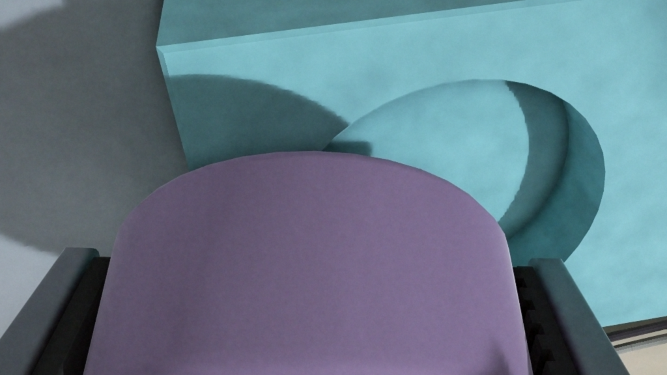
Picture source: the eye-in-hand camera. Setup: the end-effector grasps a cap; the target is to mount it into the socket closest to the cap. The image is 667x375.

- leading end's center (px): (313, 264)
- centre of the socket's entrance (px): (446, 224)
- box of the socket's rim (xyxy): [285, 79, 603, 329]
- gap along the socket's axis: 12.2 mm
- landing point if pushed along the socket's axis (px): (303, 211)
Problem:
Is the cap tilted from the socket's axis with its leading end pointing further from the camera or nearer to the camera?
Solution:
nearer
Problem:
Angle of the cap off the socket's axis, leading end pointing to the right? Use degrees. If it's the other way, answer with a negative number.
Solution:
12
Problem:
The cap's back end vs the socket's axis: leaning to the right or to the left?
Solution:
left
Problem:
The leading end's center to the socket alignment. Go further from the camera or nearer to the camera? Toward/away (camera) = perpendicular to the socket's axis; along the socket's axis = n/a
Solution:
further
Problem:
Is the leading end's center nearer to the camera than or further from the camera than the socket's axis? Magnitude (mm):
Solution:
nearer, 12.8 mm
